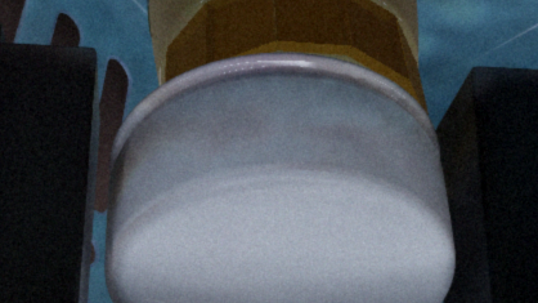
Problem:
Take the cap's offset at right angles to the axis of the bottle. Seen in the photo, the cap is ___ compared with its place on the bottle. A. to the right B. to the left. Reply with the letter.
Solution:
B

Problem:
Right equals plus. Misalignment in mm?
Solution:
-2.6 mm

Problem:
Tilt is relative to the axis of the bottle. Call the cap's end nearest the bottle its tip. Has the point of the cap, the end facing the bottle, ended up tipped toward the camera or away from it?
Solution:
Toward the camera

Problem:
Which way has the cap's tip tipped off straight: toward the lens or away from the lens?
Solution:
Toward the lens, by 5.8°.

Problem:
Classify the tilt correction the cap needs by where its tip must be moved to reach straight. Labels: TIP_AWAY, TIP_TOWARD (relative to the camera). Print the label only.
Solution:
TIP_AWAY
